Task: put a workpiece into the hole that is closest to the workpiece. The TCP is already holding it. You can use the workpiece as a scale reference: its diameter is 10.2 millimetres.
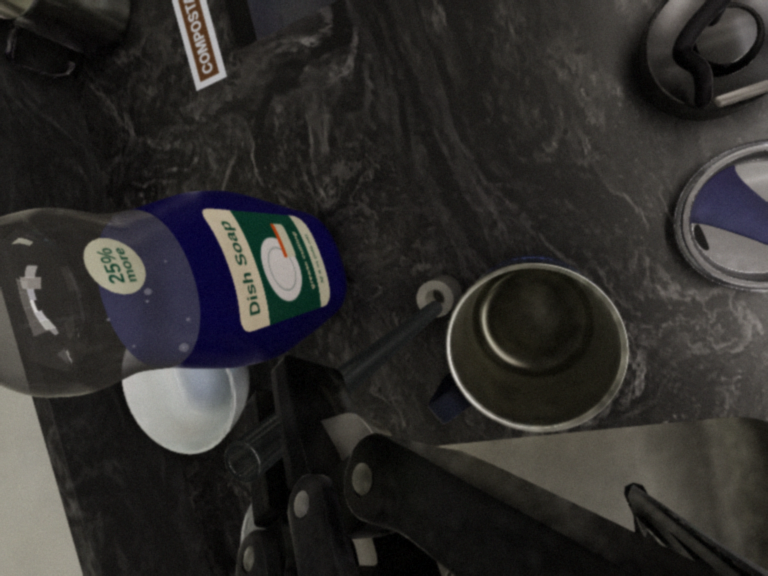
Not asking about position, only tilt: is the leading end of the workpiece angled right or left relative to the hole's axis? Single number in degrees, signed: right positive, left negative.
0
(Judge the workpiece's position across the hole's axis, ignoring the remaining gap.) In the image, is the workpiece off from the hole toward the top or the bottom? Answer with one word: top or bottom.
bottom
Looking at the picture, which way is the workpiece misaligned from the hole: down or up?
Down
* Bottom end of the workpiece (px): (435, 308)
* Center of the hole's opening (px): (434, 298)
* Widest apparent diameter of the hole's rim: 19 px
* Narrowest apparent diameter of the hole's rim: 19 px
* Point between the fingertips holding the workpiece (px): (294, 388)
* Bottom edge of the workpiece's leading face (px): (435, 315)
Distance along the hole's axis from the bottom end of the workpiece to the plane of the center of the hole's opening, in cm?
Can't tell exactly from nearly end-on: roughly 0.00 to 1.90 cm. A side view would settle it.
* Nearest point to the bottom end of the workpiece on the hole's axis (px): (434, 299)
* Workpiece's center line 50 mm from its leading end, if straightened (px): (417, 321)
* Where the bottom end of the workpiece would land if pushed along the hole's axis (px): (435, 307)
